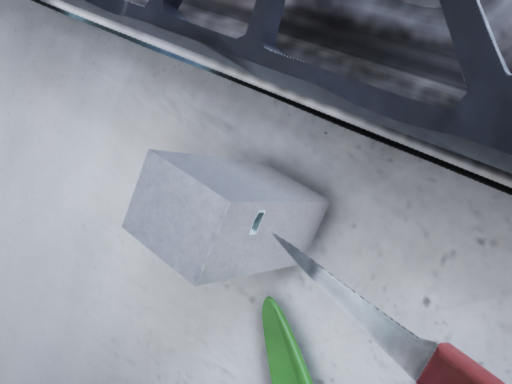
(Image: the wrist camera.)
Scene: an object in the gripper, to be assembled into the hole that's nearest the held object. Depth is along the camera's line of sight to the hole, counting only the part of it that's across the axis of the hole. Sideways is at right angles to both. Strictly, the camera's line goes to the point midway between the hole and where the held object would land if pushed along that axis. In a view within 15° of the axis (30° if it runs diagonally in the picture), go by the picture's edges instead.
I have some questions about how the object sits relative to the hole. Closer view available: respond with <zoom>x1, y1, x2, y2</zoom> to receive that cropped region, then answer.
<zoom>240, 170, 360, 290</zoom>
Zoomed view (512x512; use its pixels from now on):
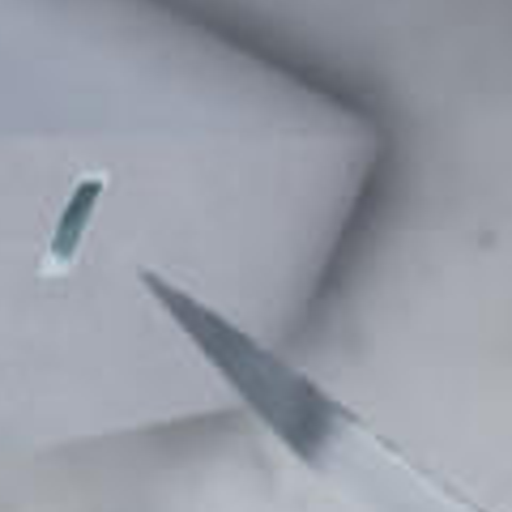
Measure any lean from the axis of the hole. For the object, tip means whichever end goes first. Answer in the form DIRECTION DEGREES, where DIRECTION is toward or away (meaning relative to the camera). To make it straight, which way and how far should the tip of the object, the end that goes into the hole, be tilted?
toward 19.8
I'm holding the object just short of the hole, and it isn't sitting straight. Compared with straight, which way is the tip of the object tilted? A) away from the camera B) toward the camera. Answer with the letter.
A
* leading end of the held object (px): [134, 266]
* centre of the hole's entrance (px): [71, 224]
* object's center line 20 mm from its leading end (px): [259, 375]
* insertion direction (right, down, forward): [-0.73, -0.44, 0.52]
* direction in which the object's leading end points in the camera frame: [-0.49, -0.39, 0.78]
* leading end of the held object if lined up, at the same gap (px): [133, 264]
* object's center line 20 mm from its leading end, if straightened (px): [310, 380]
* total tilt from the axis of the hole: 20.6 degrees
